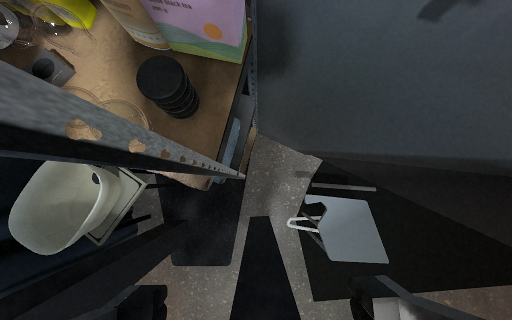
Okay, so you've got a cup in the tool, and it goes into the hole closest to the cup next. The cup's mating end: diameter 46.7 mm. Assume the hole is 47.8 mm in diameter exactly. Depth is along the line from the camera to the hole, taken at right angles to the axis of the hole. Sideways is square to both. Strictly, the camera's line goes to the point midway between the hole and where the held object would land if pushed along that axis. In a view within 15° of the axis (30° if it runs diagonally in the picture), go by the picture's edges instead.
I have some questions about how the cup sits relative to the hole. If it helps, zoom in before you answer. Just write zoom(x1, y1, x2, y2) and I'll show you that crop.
zoom(0, 0, 120, 120)
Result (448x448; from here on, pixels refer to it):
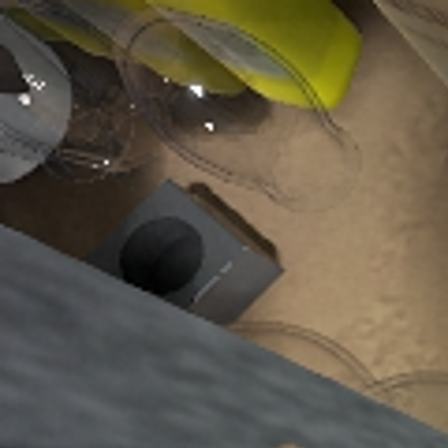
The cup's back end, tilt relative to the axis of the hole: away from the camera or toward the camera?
Away
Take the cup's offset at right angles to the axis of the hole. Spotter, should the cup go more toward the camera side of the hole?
No
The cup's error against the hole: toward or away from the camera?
Toward
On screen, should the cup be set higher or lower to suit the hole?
lower
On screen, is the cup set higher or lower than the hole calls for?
higher
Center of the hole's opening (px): x=161, y=256
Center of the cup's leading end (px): x=93, y=144
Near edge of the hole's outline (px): x=195, y=275
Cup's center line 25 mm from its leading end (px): x=19, y=98
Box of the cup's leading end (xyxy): [52, 103, 135, 184]
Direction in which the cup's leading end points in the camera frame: [0.08, 0.16, 0.98]
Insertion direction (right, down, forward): [0.01, 0.11, 0.99]
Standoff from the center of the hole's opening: 52.2 mm
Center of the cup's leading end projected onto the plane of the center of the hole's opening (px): x=212, y=216
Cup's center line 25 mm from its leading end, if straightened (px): x=22, y=100
